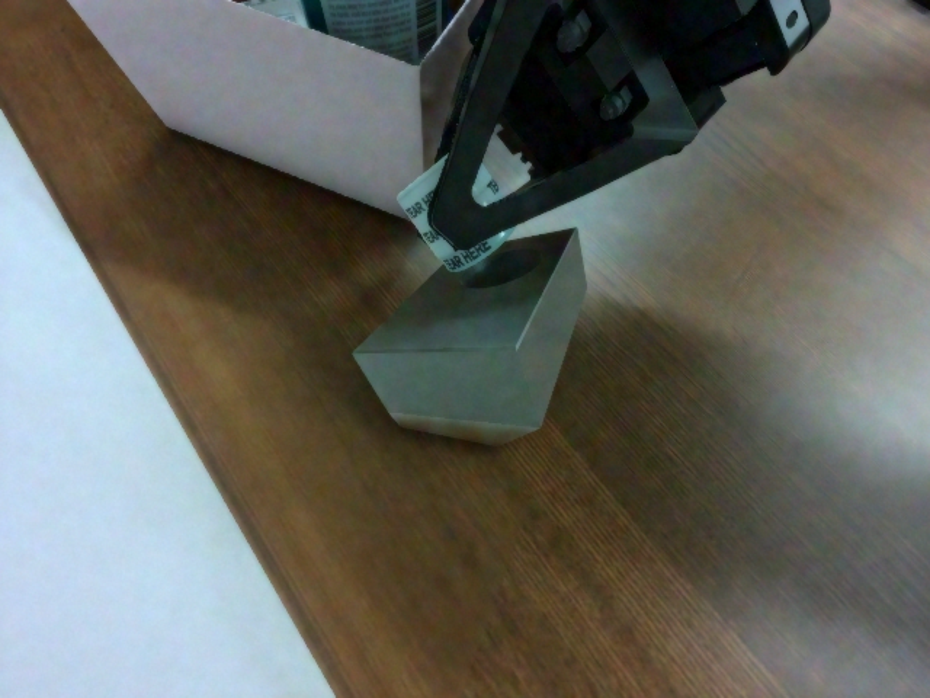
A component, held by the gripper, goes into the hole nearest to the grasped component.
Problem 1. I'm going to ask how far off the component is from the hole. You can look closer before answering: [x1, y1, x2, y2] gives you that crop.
[370, 130, 590, 350]
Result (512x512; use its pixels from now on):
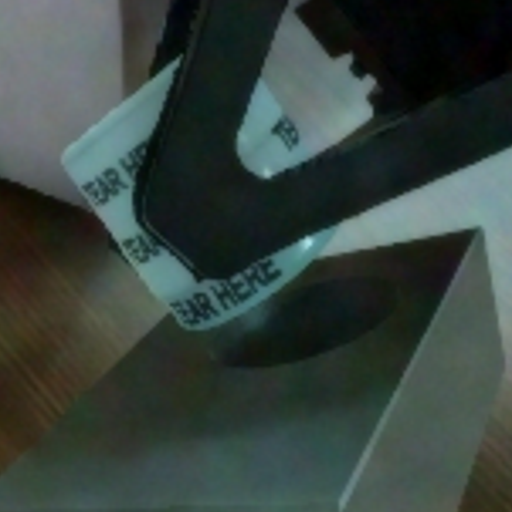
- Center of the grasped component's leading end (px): (261, 272)
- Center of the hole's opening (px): (302, 319)
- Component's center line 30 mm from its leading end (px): (149, 106)
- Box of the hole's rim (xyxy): [208, 276, 401, 368]
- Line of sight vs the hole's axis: 70 degrees
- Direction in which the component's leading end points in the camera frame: [0.58, 0.70, 0.42]
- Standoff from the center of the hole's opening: 10.6 mm
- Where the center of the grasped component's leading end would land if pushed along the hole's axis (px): (280, 330)
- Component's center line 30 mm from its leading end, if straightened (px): (199, 77)

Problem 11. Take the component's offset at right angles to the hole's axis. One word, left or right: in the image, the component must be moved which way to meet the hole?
right

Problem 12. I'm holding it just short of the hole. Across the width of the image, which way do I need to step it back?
To the right.

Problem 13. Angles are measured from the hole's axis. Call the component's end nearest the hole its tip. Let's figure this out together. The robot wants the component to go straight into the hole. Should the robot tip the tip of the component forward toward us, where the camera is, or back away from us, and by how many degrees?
Back away from us, 2 degrees.

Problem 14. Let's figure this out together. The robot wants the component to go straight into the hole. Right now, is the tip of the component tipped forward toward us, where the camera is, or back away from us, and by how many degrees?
Forward toward us, 2 degrees.

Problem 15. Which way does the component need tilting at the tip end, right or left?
Left

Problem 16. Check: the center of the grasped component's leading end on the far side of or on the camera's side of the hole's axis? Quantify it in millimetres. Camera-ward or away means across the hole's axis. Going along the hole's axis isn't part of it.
Camera's side, 1.7 mm

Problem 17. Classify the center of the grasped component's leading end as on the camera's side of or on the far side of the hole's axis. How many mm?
Camera's side, 1.7 mm
